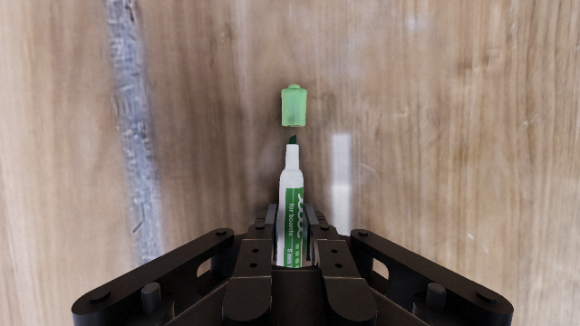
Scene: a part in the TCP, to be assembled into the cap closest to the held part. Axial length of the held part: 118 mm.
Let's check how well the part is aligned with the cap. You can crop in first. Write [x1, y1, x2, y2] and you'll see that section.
[220, 100, 320, 200]
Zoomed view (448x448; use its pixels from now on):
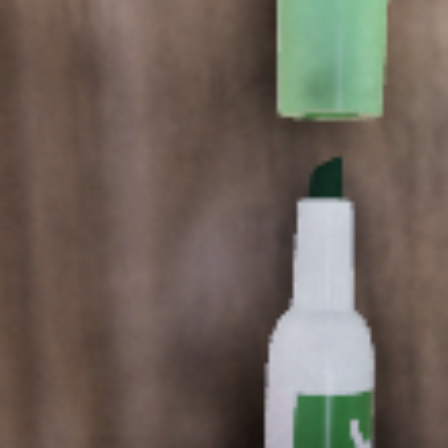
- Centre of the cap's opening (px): [330, 115]
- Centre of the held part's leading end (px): [332, 156]
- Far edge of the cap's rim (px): [330, 117]
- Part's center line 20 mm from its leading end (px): [328, 287]
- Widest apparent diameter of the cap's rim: 63 px
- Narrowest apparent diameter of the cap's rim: 5 px
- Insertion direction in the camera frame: [0.01, -1.00, -0.09]
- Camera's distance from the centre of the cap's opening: 15.1 cm
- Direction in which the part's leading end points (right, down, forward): [0.03, -1.00, -0.08]
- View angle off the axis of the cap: 85°
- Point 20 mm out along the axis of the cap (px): [328, 245]
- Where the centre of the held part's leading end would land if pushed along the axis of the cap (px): [332, 114]
